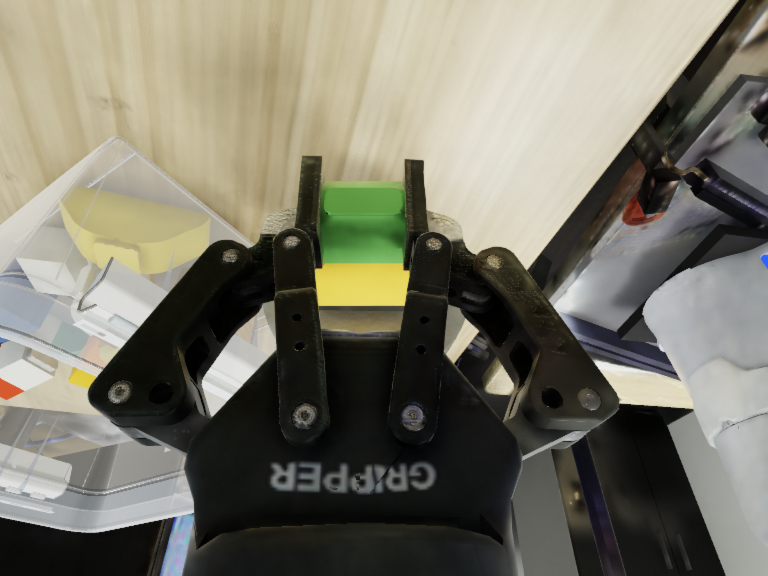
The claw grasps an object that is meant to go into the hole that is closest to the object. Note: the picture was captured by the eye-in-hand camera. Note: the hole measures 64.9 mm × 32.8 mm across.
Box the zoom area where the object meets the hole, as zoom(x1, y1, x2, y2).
zoom(270, 150, 490, 370)
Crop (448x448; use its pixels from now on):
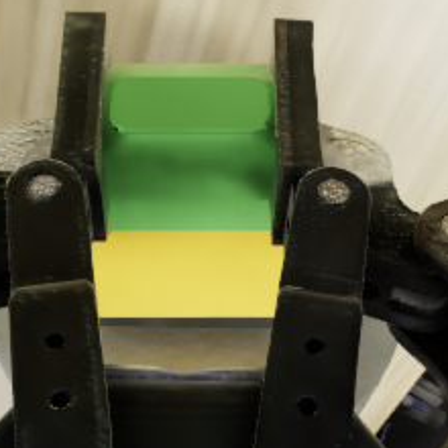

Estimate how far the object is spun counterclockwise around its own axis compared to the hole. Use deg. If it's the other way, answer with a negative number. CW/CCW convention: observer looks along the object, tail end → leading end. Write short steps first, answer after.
Across its leading end, its midline runs from [66, 257] to [324, 256]
Matched to the hole, that would run from [66, 255] to [324, 258]
So it's rolled about 1° counterclockwise
Answer: 1

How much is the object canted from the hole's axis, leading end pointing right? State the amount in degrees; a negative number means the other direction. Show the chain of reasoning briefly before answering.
Leading end at [195, 256]
50 mm back along its center line: [191, 157]
If it were straight, that would be at [194, 158]
The difference has a component of 3.3 px left
At about 5.0 px/mm, that's 3.3 / 5.0 = 0.7 mm
Its tail end leans asin(0.7 / 50) = 1° that way, so its leading end points right
Answer: 1

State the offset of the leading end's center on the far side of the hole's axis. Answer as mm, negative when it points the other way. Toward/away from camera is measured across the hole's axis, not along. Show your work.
Leading end at [195, 256], hole at [196, 268]
Gap along the axis ≈ 14.8 mm
Pushed straight in, it lands at [196, 278]
Its miss has a component of 10.3 px closer to the camera
Scale that way ≈ 3.52 px/mm
Offset = 10.3 / 3.52 = 2.9 mm
Answer: -2.9

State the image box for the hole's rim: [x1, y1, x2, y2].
[68, 210, 320, 329]

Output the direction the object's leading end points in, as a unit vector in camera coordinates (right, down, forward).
[-0.02, 0.37, 0.93]

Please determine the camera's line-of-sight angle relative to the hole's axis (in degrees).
22°

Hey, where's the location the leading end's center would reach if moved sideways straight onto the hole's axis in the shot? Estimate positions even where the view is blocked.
[196, 246]
